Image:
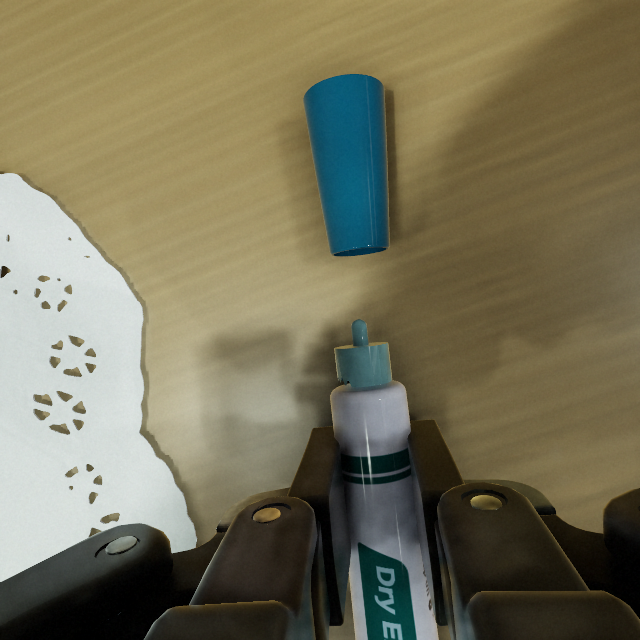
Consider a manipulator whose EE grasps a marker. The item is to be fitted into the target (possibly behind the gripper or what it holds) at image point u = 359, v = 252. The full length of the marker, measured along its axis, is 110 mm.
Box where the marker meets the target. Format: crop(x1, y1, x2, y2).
crop(120, 180, 500, 560)
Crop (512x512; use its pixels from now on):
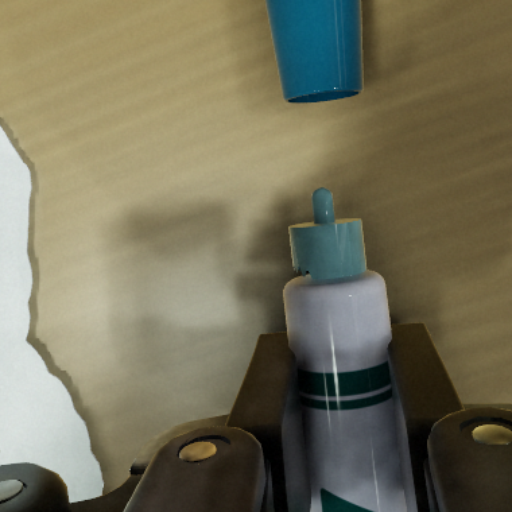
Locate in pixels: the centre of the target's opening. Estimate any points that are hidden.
(323, 97)
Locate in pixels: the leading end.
(320, 187)
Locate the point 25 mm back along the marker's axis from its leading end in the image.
(338, 341)
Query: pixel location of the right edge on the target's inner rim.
(359, 92)
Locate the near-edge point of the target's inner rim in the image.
(323, 92)
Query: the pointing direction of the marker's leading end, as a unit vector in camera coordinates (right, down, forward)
[-0.12, -0.99, 0.00]
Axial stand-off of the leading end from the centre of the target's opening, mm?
15 mm
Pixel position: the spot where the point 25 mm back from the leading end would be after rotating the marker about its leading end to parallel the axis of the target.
(337, 341)
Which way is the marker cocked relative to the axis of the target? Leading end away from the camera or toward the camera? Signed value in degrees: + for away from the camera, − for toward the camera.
1
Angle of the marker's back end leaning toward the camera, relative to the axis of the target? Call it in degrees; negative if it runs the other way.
1
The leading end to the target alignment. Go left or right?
Right
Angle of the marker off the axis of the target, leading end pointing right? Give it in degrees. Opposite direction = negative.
-1
